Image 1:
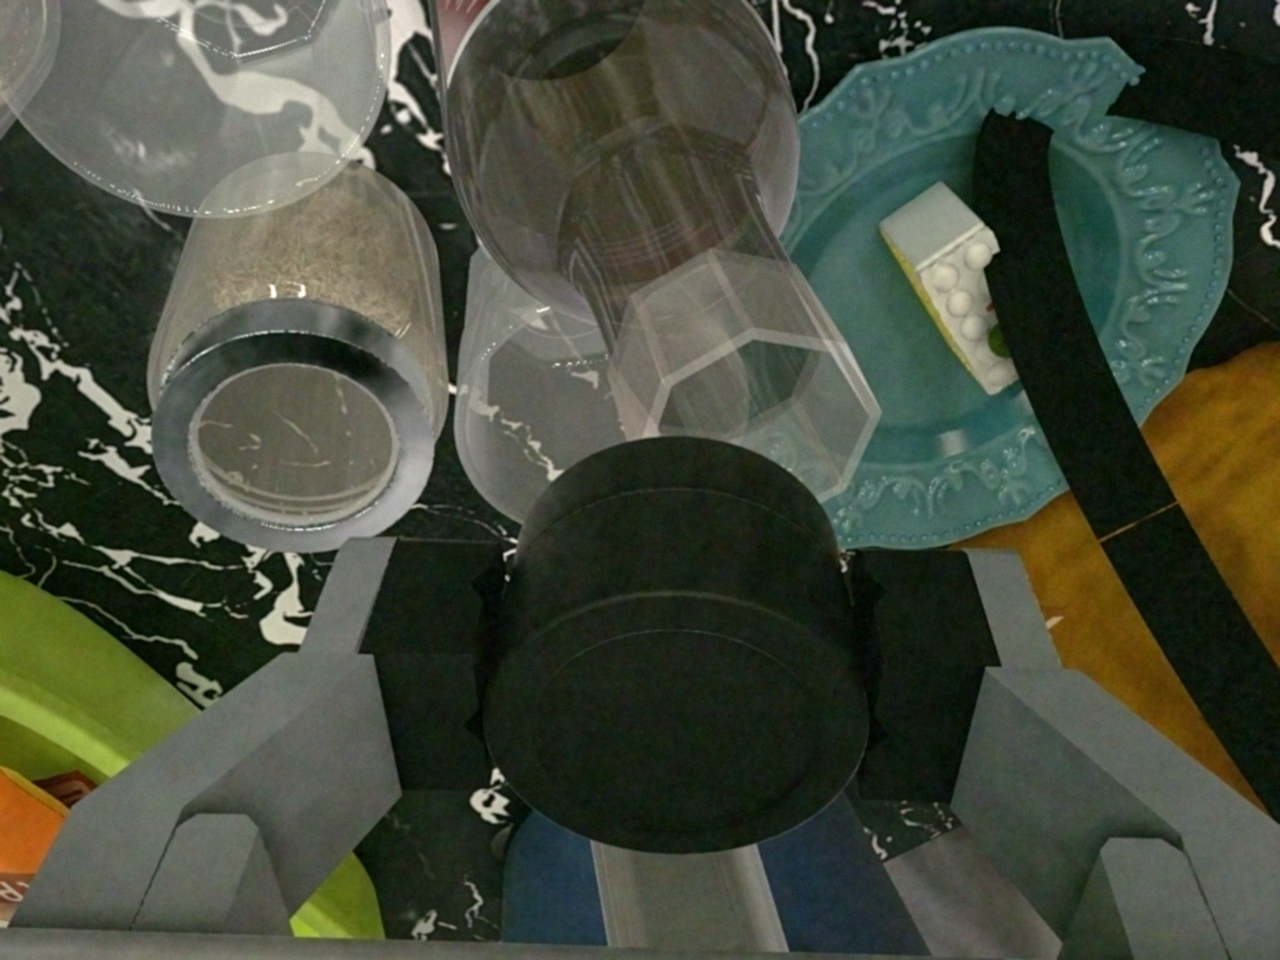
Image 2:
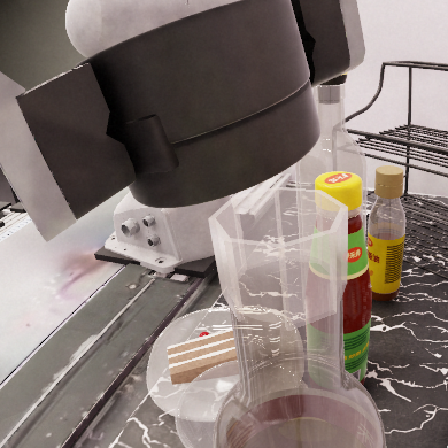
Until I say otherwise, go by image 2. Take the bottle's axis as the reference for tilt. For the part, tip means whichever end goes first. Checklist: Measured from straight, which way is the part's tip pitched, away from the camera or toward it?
The tip is pitched 5° away from the camera.
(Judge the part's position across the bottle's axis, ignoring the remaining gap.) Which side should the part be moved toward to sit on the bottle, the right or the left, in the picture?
right
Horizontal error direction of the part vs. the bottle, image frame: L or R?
L
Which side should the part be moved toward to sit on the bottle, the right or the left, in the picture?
right
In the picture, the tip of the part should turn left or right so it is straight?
left
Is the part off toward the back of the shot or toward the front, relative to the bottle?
Toward the front
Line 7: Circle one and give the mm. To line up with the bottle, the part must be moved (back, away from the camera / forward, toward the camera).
Back, away from the camera, 10 mm
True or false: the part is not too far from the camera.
True
